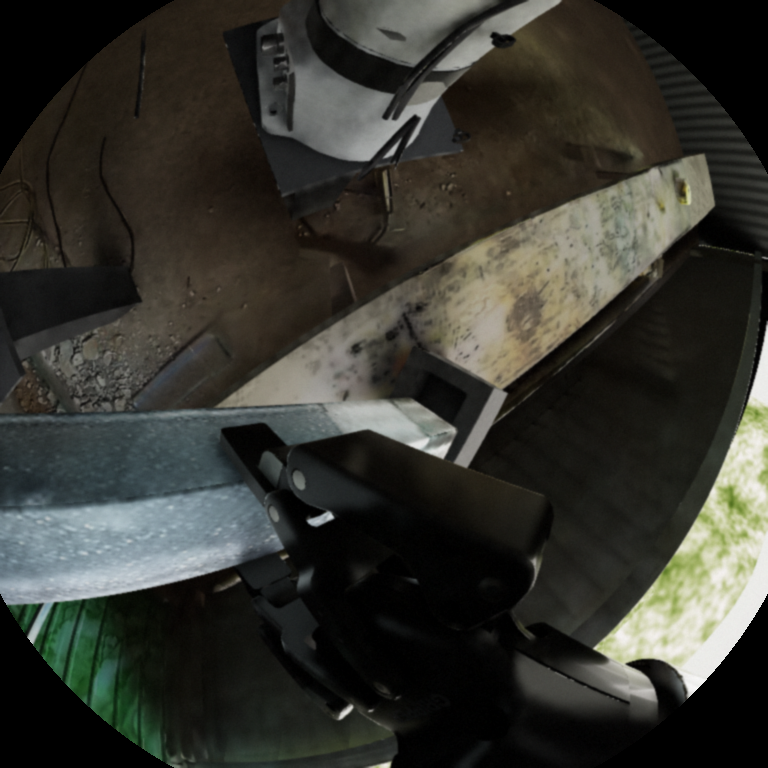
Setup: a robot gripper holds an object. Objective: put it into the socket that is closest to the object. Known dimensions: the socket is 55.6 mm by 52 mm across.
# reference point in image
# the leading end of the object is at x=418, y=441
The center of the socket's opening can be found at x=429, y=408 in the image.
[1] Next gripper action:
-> Tilt the object's rear end 8 degrees toward the top of the picture, pivoting on its leading end. Move the object 27.2 mm toward the top of the picture and 7.1 mm further from the camera. Then guide it straight in.
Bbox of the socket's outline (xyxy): [395, 367, 467, 452]
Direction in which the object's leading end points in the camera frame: [0.64, 0.00, 0.77]
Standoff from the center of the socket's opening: 22.8 mm
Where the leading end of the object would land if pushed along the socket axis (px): x=434, y=441
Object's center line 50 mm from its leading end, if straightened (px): x=374, y=442
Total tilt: 8 degrees
